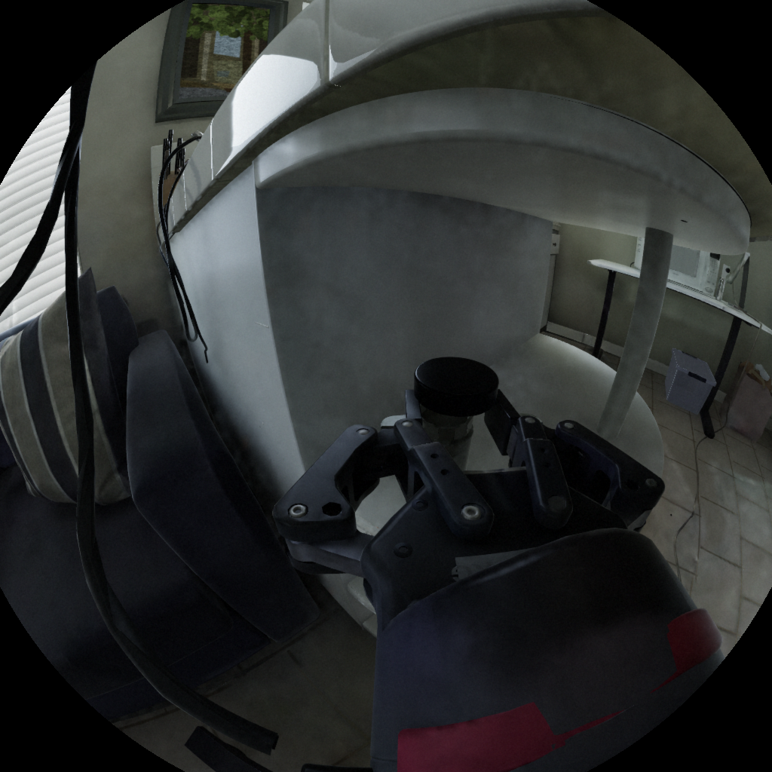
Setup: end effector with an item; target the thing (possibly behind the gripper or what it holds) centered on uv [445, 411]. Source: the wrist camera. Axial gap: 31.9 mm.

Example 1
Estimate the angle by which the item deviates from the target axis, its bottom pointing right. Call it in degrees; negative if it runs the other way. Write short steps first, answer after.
Bottom at (455,393)
10 mm back along its center line: (456,376)
If it were straight, that would be at (456,377)
The difference has a component of 0.1 px right
At about 1.88 px/mm, that's 0.1 / 1.88 = 0.1 mm
Its tail end leans asin(0.1 / 10) = 1° that way, so its bottom points left
=> -1
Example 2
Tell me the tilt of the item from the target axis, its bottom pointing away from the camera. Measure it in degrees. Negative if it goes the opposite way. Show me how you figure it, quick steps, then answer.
Bottom at (455,393)
10 mm back along its center line: (456,376)
If it were straight, that would be at (456,377)
The difference has a component of 0.2 px away from the camera
At about 0.9 px/mm, that's 0.2 / 0.9 = 0.2 mm
Its tail end leans asin(0.2 / 10) = 1° that way, so its bottom points toward the camera
=> -1
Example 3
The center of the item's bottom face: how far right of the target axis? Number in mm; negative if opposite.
+4.9
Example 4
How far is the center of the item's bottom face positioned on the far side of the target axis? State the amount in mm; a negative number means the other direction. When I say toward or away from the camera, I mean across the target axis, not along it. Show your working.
Bottom at (455,393), target at (445,411)
Gap along the axis ≈ 31.9 mm
Pushed straight on, it lands at (449,438)
Its miss has a component of 26.3 px toward the camera
Scale that way ≈ 0.95 px/mm
Offset = 26.3 / 0.95 = 27.7 mm
=> -27.7
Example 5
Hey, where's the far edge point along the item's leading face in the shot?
(456,374)
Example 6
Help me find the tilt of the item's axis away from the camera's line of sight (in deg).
60°
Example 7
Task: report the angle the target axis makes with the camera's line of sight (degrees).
55°
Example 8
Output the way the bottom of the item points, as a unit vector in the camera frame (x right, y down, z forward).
[0.02, 0.87, 0.49]
